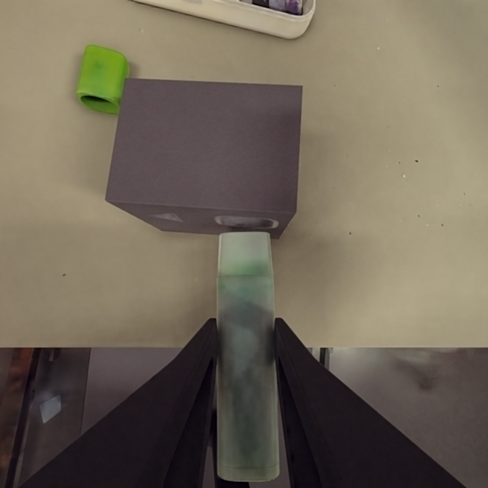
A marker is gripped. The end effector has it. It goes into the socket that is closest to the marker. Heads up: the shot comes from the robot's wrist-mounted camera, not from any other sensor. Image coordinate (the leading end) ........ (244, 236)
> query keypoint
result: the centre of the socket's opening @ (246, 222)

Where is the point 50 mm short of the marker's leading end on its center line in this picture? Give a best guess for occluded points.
(246, 343)
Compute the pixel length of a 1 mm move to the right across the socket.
2.0
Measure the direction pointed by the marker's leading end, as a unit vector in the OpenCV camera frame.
[-0.02, -0.98, 0.20]
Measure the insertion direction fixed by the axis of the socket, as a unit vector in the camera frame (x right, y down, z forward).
[0.08, -0.99, 0.14]
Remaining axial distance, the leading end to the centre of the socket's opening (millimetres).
7.3 mm
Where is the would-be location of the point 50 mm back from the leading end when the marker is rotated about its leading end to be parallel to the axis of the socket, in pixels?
(236, 341)
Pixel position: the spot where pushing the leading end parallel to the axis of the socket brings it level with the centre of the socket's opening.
(245, 221)
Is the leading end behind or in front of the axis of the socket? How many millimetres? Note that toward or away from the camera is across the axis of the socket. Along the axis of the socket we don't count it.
Hard to tell from this view: probably between 10.0 mm in front and 0.0 mm. I'd look again from closer, or from another side.
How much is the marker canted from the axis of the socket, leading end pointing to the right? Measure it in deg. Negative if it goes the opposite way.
-5
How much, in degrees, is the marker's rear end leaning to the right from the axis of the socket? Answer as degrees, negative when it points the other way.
+5
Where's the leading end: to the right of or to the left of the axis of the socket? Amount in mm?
Left, 0.4 mm
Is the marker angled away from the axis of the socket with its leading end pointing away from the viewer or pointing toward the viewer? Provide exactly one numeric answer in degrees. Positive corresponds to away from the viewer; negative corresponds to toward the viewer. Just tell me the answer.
+4
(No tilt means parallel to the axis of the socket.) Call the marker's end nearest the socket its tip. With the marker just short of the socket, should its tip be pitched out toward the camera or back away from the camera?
Out toward the camera
